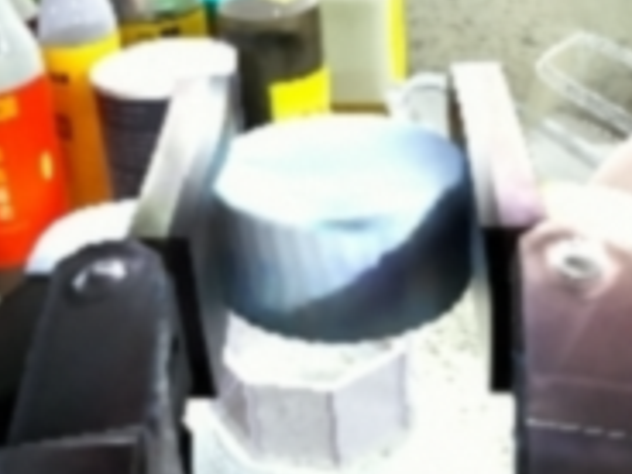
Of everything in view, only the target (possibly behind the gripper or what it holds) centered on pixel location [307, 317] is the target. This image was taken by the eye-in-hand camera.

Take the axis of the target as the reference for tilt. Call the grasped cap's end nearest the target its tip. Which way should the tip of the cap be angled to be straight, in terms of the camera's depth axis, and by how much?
Away from the camera, 3°

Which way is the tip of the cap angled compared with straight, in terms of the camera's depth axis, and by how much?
Toward the camera, 3°

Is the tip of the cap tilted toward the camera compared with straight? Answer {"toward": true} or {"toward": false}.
{"toward": true}

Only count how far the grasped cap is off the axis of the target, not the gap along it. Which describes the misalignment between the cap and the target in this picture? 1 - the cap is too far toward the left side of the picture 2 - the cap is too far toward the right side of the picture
2

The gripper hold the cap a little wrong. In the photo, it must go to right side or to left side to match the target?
Left side
